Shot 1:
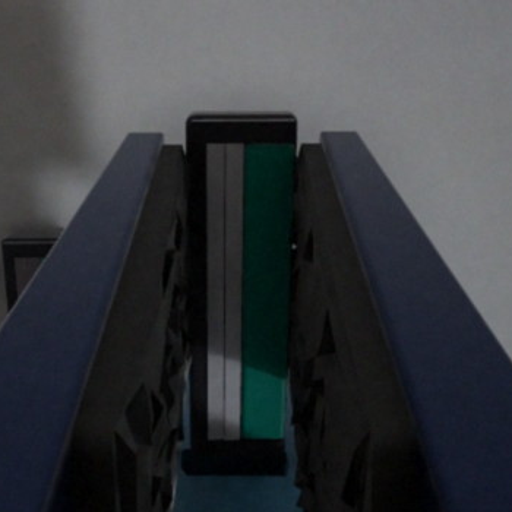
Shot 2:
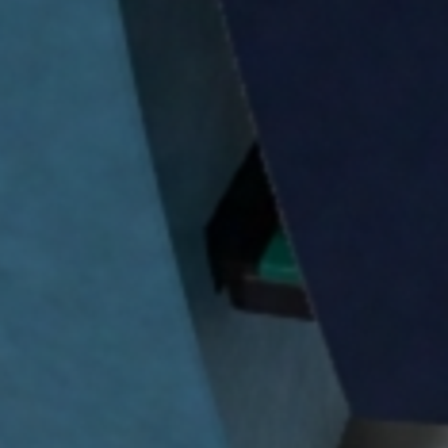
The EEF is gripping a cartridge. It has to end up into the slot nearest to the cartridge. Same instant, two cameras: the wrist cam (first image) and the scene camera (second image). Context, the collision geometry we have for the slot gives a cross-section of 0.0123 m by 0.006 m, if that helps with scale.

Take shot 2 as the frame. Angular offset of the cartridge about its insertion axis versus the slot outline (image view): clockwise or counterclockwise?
clockwise

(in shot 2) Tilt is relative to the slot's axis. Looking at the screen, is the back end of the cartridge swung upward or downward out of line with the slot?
upward

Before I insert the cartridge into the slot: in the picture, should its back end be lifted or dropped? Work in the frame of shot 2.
Dropped

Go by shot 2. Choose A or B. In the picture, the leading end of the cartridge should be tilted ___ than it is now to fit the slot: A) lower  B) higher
B

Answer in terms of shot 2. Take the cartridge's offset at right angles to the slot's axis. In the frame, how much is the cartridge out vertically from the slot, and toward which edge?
1.9 mm, toward the bottom edge

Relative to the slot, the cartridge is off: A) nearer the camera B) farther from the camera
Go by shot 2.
B

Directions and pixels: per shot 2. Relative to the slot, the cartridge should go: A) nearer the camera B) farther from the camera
A

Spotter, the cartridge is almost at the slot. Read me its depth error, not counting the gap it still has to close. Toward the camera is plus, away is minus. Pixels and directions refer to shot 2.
-1.3 mm
